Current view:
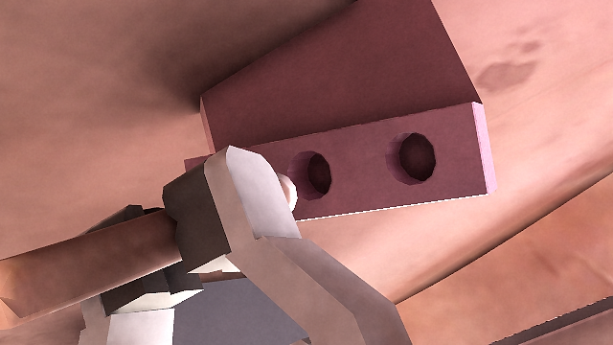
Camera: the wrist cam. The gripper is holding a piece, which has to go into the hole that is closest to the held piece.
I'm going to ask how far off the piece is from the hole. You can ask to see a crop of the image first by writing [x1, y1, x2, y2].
[230, 110, 370, 250]
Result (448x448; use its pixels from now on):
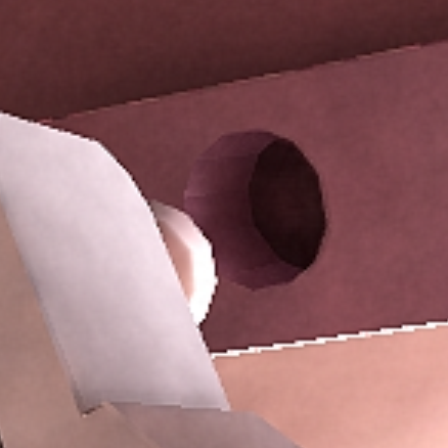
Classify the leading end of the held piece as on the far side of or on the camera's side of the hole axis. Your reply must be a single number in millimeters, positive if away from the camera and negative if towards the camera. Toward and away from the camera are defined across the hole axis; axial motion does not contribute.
3.5
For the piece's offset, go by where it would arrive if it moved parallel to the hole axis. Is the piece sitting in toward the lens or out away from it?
out
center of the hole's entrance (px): [255, 209]
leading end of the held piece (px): [149, 274]
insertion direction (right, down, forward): [0.39, -0.06, 0.92]
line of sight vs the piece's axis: 23 degrees
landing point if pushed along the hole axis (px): [228, 256]
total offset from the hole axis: 5.0 mm
